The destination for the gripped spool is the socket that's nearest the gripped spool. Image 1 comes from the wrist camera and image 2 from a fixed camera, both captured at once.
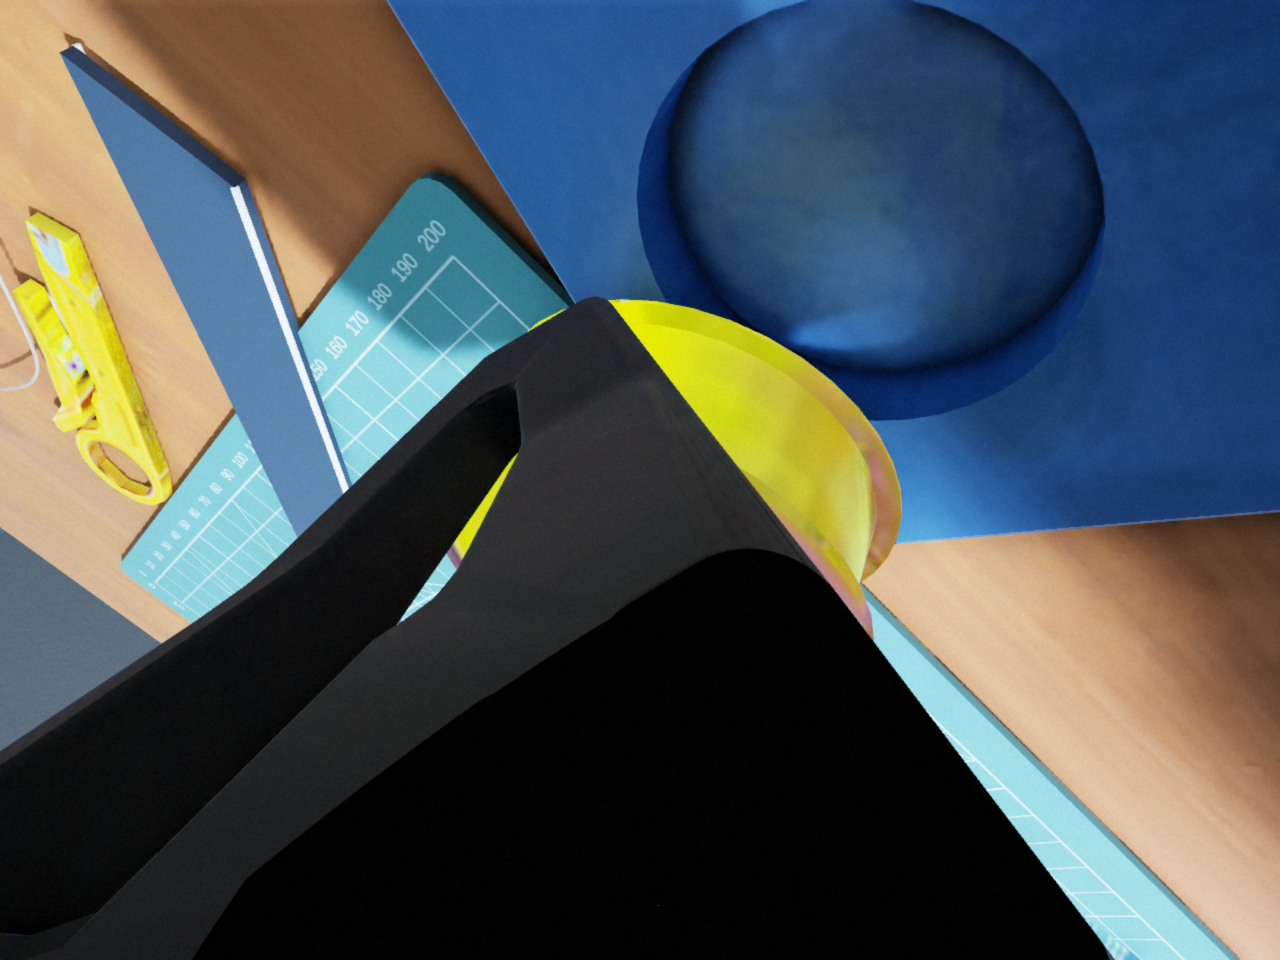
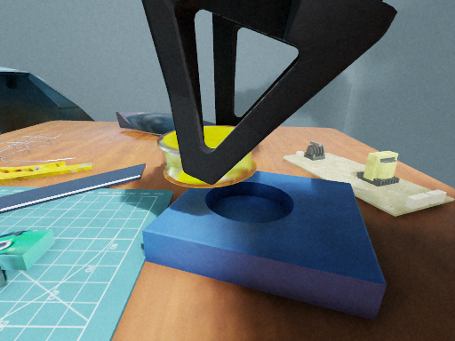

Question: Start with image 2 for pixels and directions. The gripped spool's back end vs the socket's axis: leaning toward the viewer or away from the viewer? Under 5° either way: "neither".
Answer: neither
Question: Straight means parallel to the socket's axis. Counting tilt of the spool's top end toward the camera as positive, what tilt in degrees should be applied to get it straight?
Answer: -3°
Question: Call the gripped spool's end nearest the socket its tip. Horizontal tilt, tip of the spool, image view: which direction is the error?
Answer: Right
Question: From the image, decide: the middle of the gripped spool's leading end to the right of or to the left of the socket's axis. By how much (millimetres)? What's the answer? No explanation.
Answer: left, 22 mm
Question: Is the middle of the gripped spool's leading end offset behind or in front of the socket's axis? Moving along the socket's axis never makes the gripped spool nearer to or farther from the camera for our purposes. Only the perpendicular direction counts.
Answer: in front
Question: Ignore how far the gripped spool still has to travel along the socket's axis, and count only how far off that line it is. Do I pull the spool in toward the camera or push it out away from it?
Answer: Push it out away from the camera, 6 mm.
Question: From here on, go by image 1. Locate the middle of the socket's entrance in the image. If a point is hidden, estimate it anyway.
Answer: (849, 241)
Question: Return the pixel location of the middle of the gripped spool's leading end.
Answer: (688, 471)
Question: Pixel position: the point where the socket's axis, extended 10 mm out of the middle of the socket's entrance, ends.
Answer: (826, 290)
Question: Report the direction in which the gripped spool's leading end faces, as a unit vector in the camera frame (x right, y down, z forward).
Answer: [0.38, -0.72, 0.57]
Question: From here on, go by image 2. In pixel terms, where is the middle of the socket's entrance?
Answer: (249, 199)
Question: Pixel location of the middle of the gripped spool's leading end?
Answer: (210, 167)
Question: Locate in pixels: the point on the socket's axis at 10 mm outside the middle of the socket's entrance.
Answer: (250, 183)
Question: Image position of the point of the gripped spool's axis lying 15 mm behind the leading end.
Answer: (208, 139)
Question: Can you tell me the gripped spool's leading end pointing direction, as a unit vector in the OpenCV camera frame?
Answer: [0.04, 0.92, 0.39]
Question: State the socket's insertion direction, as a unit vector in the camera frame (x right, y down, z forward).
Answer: [-0.03, 0.94, 0.35]
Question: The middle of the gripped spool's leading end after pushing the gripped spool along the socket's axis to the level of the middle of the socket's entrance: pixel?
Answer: (210, 202)
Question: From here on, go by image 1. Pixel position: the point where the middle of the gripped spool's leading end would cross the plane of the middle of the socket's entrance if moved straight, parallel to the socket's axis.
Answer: (744, 362)
